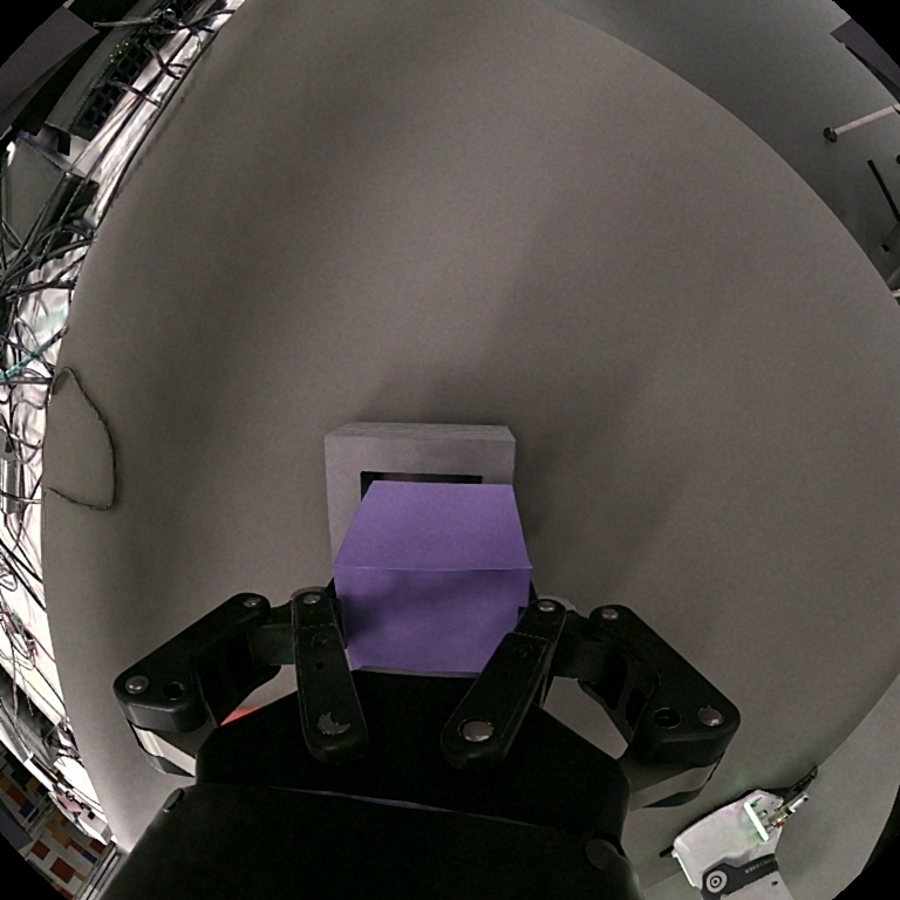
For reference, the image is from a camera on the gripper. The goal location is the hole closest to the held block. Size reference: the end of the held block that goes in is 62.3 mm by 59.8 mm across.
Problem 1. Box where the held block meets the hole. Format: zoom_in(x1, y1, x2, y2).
zoom_in(290, 430, 570, 710)
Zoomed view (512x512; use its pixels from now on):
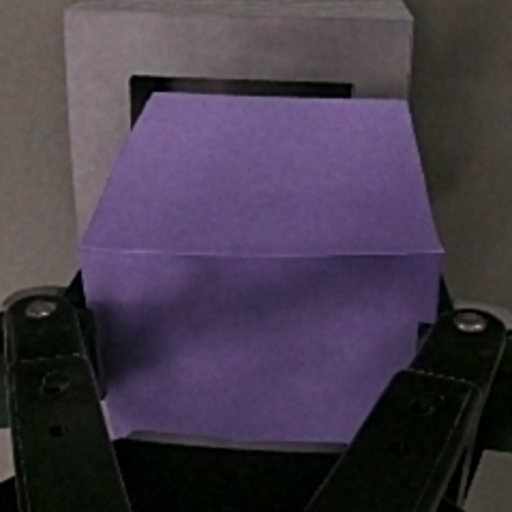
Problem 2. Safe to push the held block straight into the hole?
Not yet. Swing the held block's rear end 6.9° to the near side, pivoting on its leading end. Move the held block 11.1 mm left and 7.0 mm to the far side. Then push it straight in.
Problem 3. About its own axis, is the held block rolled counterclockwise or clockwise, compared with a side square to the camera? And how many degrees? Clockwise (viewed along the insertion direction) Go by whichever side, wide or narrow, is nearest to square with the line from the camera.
Counterclockwise, 5.6°
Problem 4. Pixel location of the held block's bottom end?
[279, 202]
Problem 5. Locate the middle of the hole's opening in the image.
[241, 182]
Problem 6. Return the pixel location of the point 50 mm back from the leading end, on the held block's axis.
[263, 336]
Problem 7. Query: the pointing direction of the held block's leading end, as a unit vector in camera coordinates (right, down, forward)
[0.05, -0.32, 0.95]
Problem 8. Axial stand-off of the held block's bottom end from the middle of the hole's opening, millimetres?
22.8 mm
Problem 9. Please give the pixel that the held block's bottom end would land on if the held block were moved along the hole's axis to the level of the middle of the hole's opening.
[285, 168]
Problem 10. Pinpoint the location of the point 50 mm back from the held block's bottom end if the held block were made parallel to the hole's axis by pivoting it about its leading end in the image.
[263, 311]
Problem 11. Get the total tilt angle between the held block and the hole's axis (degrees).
7.1°
